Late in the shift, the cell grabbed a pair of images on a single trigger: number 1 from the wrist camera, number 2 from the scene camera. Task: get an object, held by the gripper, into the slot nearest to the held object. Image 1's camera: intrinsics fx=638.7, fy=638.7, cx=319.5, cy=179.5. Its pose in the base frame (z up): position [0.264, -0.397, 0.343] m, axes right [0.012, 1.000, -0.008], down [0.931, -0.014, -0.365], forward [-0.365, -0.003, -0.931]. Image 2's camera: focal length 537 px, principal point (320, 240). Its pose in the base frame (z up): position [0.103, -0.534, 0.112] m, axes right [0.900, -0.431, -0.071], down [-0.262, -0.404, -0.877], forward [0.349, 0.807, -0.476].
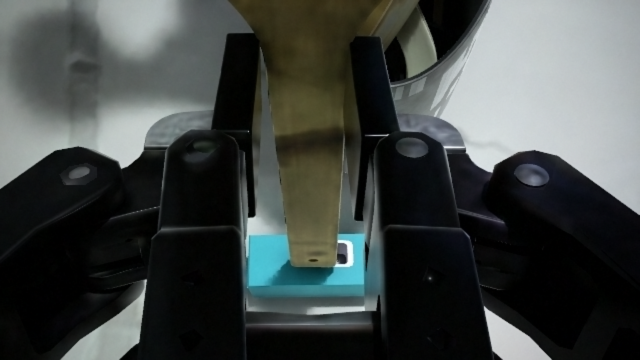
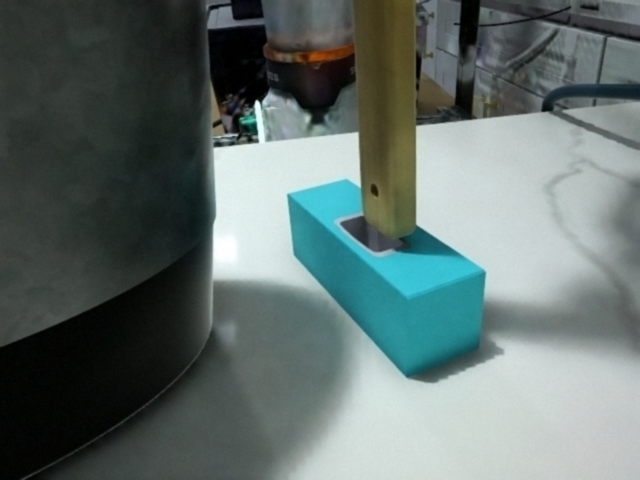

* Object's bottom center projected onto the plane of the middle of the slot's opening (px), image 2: (387, 235)
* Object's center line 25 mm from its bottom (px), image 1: (313, 245)
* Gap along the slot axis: 3 mm
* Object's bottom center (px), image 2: (387, 228)
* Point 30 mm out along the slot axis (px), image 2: (366, 145)
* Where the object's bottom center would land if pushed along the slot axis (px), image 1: (313, 261)
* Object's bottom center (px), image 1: (313, 259)
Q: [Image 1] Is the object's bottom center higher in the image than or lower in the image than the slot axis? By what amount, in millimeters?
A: 4 mm lower
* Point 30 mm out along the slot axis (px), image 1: (322, 236)
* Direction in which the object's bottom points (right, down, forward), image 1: [0.00, 0.38, 0.93]
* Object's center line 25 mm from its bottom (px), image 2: (384, 155)
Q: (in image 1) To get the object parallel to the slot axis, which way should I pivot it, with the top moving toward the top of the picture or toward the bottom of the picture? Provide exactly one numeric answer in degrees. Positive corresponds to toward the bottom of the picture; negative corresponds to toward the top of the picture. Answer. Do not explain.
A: +1
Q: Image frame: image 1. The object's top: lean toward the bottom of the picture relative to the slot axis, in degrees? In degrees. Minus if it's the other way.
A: -1
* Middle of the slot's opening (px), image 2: (369, 233)
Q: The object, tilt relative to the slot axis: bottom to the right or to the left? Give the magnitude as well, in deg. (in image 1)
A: 1° left
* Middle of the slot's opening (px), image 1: (322, 253)
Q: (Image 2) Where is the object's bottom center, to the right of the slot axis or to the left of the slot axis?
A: Right
